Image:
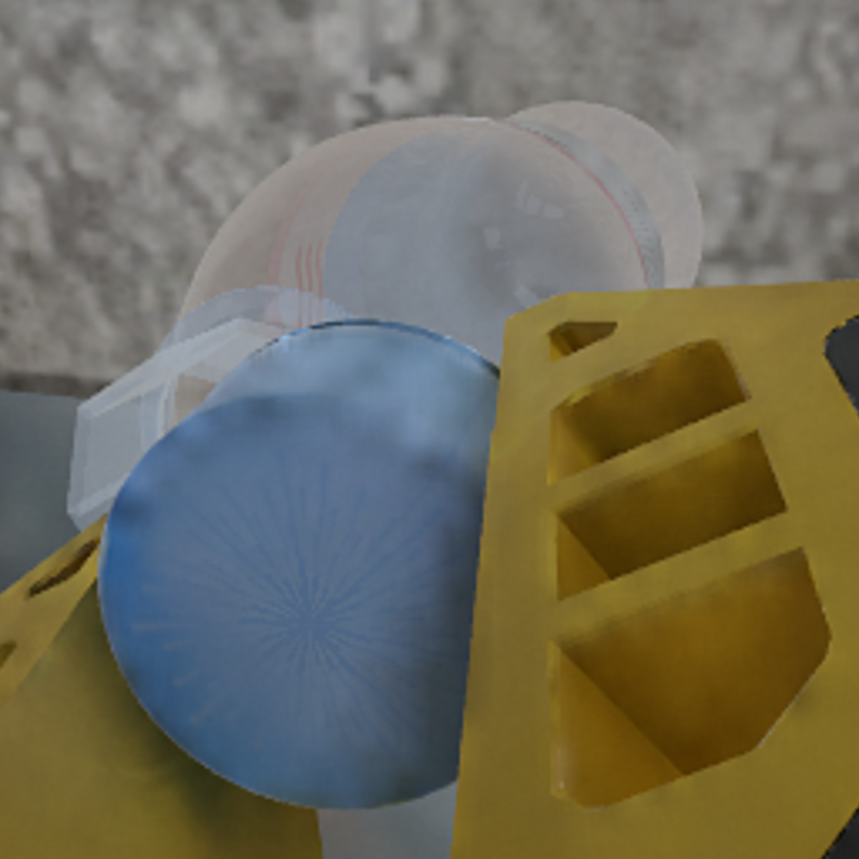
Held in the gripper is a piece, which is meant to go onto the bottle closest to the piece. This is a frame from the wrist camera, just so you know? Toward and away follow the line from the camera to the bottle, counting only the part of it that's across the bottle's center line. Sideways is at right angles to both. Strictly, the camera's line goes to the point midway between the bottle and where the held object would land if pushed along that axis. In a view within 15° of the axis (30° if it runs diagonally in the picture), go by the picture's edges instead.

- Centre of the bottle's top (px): x=197, y=498
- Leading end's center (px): x=379, y=508
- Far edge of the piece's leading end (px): x=247, y=615
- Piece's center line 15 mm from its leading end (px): x=326, y=595
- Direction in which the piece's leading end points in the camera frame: [0.16, -0.29, 0.94]
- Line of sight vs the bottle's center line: 34°
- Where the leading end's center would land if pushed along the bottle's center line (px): x=395, y=492

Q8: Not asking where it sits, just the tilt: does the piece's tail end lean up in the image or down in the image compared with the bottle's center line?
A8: Down

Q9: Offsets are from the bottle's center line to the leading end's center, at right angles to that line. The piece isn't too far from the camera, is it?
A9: No, it isn't.

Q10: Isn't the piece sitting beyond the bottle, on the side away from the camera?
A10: No
